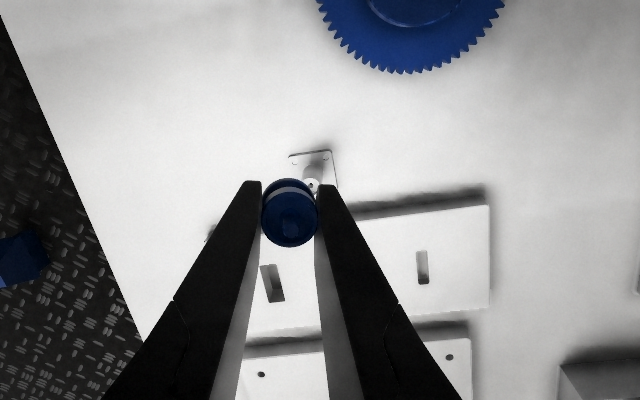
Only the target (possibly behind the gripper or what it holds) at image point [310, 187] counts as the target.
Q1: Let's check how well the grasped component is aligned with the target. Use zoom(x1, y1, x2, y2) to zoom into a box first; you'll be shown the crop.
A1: zoom(190, 100, 400, 310)
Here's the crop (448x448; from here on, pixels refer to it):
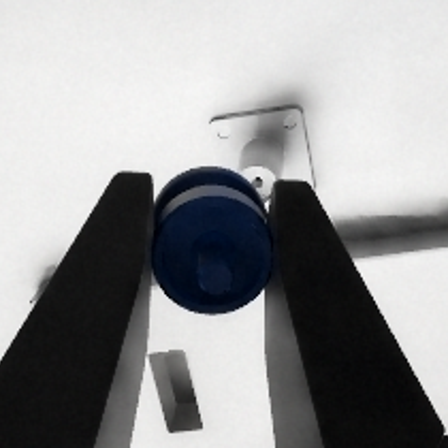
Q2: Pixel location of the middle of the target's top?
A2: (256, 187)
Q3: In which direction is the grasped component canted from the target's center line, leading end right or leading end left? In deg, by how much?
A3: left, 7 degrees
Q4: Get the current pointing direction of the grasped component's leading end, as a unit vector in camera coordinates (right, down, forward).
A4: [-0.11, -0.24, 0.96]
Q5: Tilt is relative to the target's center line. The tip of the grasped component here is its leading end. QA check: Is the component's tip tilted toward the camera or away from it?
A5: The tip is tilted 11° away from the camera.
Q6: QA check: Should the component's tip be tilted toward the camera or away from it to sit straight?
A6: The tip should be tilted 11° toward the camera.
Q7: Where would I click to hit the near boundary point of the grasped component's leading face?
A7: (221, 166)
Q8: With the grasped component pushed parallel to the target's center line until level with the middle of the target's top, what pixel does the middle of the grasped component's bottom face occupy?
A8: (235, 136)
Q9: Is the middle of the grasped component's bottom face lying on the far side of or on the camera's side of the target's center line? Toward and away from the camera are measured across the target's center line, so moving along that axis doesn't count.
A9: camera's side
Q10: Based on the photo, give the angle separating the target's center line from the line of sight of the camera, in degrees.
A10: 21 degrees
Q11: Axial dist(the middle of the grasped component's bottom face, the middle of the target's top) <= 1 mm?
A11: no
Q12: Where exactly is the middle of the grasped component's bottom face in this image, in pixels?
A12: (209, 222)
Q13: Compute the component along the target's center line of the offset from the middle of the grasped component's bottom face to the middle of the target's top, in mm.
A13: 36.1 mm
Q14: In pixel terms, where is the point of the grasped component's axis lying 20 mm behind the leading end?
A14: (215, 271)
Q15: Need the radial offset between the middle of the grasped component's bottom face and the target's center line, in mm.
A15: 9.7 mm
